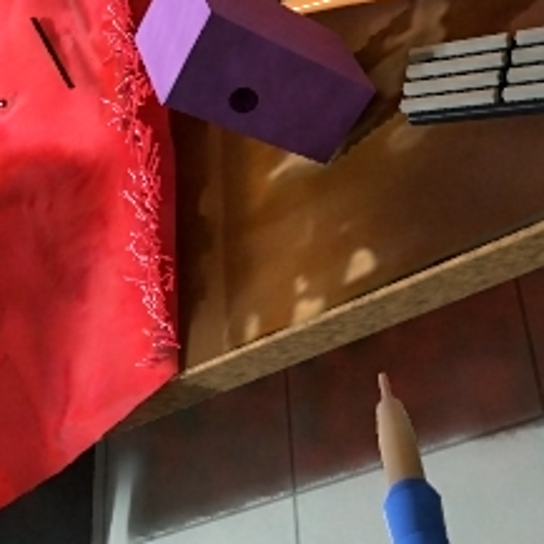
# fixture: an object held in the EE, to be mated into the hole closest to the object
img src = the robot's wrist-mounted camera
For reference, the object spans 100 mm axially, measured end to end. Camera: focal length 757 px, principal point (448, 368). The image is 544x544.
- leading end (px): (382, 375)
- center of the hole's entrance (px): (243, 100)
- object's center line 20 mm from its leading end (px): (401, 456)
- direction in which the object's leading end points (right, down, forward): [-0.23, -0.71, 0.67]
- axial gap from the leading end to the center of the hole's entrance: 93.7 mm
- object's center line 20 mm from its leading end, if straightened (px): (424, 459)
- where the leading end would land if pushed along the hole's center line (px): (242, 99)
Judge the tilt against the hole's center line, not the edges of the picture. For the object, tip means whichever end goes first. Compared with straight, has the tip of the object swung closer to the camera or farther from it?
farther
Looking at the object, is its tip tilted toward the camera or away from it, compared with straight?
away
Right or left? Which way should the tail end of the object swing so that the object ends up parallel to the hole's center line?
right
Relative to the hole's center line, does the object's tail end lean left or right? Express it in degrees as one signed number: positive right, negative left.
-10
